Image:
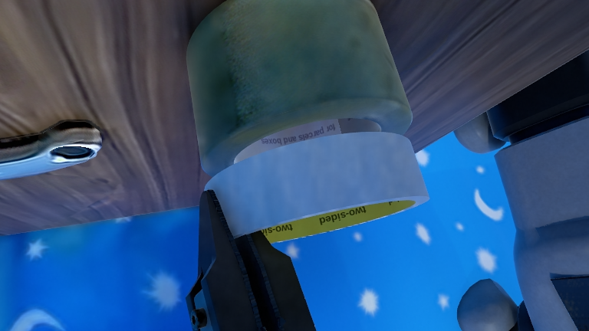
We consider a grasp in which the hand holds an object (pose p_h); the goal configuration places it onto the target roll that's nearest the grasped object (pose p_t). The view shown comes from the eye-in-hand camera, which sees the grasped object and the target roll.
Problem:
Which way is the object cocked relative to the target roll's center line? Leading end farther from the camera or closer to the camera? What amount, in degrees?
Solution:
0°
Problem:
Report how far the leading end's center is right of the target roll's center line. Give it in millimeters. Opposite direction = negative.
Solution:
-2
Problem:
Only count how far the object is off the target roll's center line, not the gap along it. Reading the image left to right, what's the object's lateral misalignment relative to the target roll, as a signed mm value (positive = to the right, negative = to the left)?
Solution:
-2 mm
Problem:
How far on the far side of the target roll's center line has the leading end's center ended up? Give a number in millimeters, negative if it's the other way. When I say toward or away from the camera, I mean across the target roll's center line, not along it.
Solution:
-26
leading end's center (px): x=308, y=175
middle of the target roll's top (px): x=308, y=153
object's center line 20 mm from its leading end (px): x=318, y=217
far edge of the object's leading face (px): x=313, y=193
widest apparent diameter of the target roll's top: 216 px
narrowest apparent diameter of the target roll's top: 68 px
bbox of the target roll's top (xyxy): [202, 100, 412, 184]
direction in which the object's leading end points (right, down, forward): [-0.21, -0.94, 0.28]
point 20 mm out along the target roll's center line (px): x=316, y=187
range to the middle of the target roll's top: 18.3 cm
